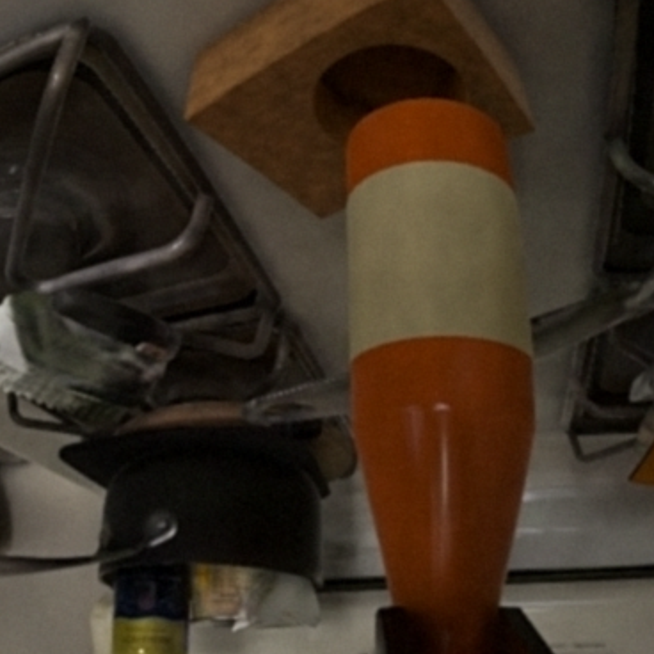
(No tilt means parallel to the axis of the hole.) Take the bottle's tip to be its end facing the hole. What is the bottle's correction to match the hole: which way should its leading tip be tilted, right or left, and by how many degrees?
Left, 2 degrees
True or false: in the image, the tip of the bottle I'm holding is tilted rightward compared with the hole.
True
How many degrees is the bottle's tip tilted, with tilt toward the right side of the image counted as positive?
2°
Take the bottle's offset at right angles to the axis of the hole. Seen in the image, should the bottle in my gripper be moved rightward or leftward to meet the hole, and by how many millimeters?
Leftward, 9 mm
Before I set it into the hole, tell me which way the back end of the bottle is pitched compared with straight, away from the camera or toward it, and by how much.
Away from the camera by 10°
